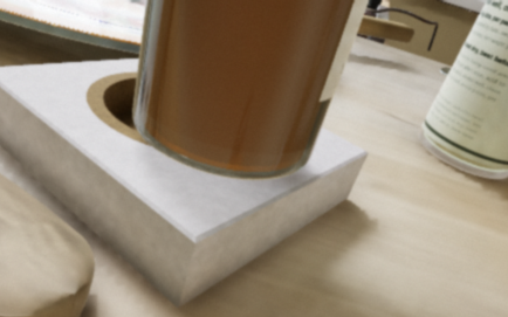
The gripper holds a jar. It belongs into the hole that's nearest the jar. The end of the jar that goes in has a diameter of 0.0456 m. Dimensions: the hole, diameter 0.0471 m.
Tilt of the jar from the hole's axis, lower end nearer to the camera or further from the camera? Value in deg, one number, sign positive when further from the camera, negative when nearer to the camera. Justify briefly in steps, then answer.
If it were straight, the jar would be seen about 65° from end-on
It's seen about 65° from end-on
Its upper end leans 65 - 65 = 0°
Answer: 0
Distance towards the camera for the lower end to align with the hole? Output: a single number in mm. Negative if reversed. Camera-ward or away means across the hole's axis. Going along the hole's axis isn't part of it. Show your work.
Lower end at (222, 136), hole at (186, 109)
Gap along the axis ≈ 4.2 mm
Pushed straight in, it lands at (219, 150)
Its miss has a component of 31.7 px nearer to the camera
Scale that way ≈ 1.51 px/mm
Offset = 31.7 / 1.51 = 21.0 mm
Answer: -21.0
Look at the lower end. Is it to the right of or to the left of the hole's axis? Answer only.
right
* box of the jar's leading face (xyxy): [133, 99, 305, 184]
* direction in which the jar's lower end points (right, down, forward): [-0.24, 0.83, 0.50]
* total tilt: 1 deg
